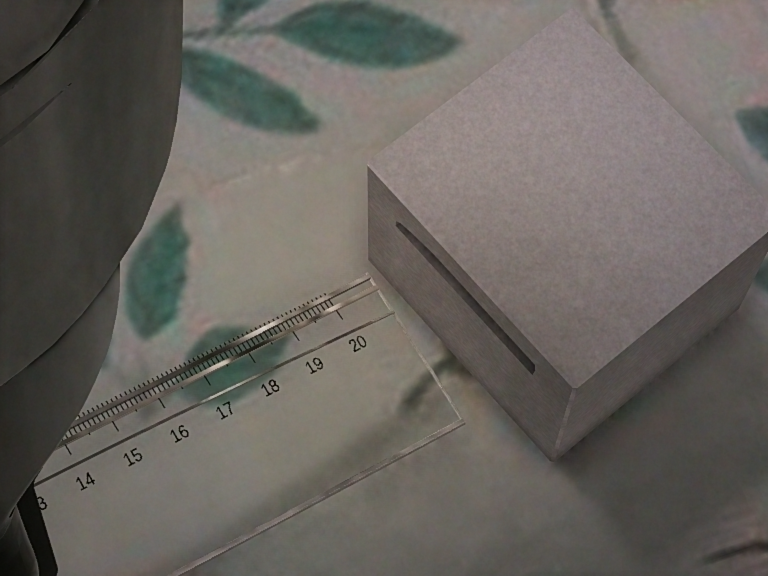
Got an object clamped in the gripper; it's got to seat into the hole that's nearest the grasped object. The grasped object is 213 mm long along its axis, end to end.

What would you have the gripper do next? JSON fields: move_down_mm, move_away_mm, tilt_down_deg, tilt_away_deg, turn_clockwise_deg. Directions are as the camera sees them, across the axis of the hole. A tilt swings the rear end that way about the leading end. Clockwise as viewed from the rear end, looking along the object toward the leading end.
{"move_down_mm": -2.3, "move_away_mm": -6.9, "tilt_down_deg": 10, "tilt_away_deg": 5, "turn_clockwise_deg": 0}
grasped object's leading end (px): (417, 345)
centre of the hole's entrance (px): (464, 294)
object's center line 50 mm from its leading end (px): (195, 460)
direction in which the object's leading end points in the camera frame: [0.85, -0.43, 0.32]
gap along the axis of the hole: 0.012 m
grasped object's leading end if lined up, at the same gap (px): (416, 331)
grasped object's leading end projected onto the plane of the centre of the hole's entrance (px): (464, 309)
